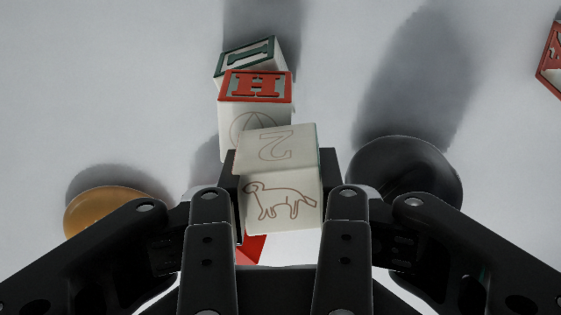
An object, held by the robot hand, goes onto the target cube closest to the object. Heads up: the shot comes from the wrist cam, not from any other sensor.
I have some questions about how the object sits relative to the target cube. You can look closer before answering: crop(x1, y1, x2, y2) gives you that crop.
crop(210, 80, 430, 300)
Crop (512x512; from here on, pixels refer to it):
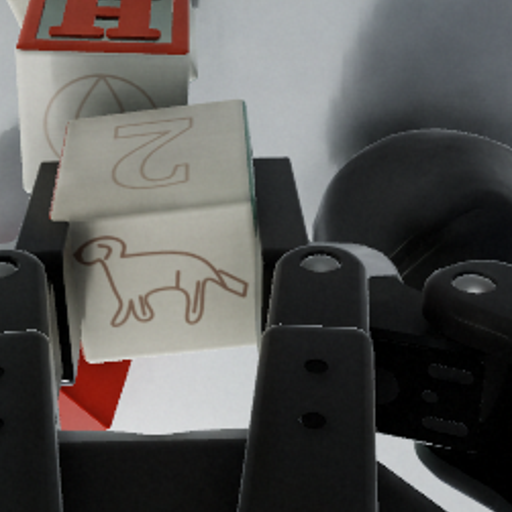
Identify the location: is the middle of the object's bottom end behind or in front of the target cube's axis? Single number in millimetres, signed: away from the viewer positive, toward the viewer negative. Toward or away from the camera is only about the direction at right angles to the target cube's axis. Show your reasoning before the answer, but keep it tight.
Leading end at [167, 178], target cube at [102, 127]
Gap along the axis ≈ 3.8 mm
Pushed straight on, it lands at [168, 166]
Its miss has a component of 34.3 px away from the viewer
Scale that way ≈ 4.7 px/mm
Offset = 34.3 / 4.7 = 7.3 mm
Answer: 7.3
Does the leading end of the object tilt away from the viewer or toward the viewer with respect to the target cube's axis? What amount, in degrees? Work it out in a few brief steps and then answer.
If it were straight, the object would be seen about 34° from end-on
It's seen about 33° from end-on
Its tail end leans 34 - 33 = 1° toward the viewer, so its leading end points away from the viewer
Answer: away, 1°
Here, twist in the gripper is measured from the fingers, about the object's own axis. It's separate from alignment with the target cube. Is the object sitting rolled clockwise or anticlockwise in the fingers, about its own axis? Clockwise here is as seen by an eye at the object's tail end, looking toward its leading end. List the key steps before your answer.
Across its leading end, its midline runs from [82, 188] to [254, 167]
Square in the fingers, that would run from [80, 180] to [255, 176]
So it's rolled about 7° anticlockwise
Answer: anticlockwise
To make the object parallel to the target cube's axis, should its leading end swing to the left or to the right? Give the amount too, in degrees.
0°
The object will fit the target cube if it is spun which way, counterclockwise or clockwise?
clockwise
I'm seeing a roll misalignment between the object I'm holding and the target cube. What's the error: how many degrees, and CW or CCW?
10° CCW
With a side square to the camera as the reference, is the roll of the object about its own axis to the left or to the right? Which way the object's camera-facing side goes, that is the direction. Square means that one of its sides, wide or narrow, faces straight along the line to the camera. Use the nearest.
left
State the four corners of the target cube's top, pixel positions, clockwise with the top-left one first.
[13, 46], [190, 52], [184, 201], [22, 196]
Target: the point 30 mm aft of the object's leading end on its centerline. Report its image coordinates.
[165, 283]
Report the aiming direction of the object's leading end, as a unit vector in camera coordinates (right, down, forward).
[0.02, -0.54, 0.84]
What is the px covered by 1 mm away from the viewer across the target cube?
4.8
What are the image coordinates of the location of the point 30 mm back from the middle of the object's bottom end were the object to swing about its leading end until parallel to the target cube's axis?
[165, 287]
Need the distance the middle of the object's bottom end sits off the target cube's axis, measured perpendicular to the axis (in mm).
14.1 mm
